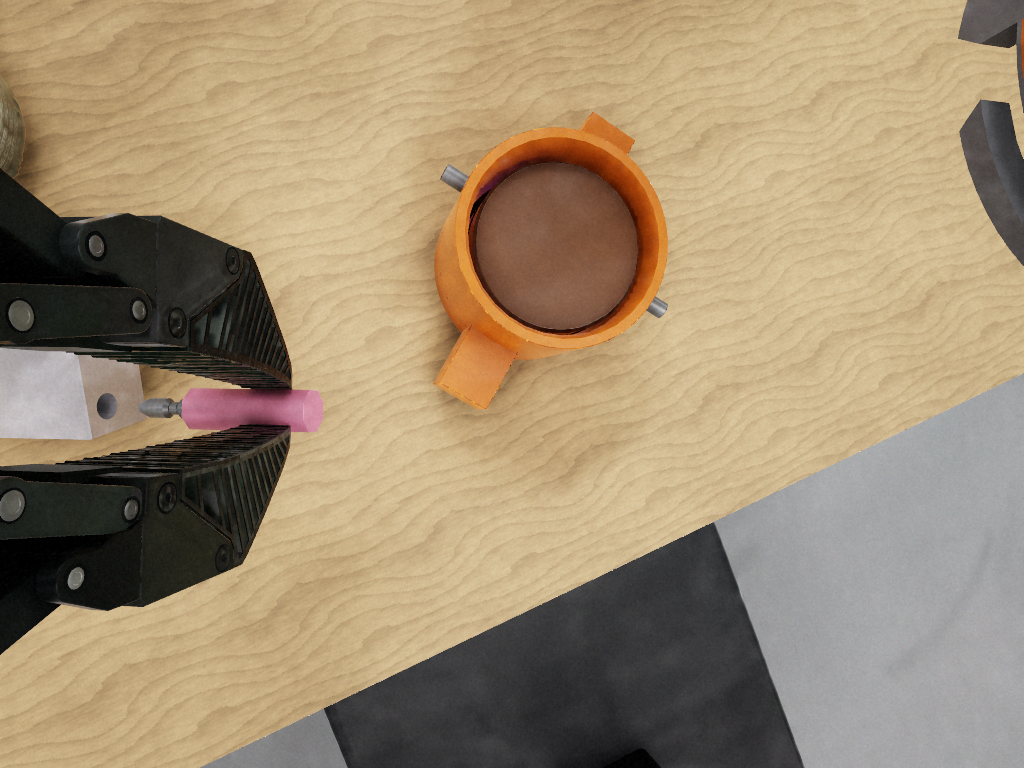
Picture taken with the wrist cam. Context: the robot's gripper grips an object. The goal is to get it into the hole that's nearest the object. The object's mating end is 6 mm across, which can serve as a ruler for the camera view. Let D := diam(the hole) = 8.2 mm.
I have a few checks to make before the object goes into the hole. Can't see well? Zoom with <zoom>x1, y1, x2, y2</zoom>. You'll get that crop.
<zoom>20, 310, 230, 520</zoom>
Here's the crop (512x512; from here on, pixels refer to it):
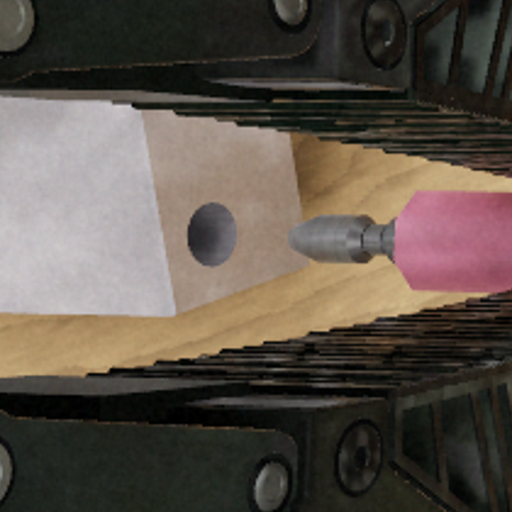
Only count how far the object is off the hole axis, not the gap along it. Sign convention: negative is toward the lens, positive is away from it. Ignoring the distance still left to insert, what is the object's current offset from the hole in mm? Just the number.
-3.8
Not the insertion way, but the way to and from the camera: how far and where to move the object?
3.8 mm farther from the camera
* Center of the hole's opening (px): (212, 234)
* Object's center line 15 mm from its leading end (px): (403, 240)
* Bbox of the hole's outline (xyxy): [186, 202, 237, 267]
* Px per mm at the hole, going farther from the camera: 6.1
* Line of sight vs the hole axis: 48 degrees
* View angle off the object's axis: 51 degrees
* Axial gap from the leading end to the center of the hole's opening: 15.2 mm
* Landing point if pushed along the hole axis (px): (188, 237)
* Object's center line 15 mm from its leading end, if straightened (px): (403, 239)
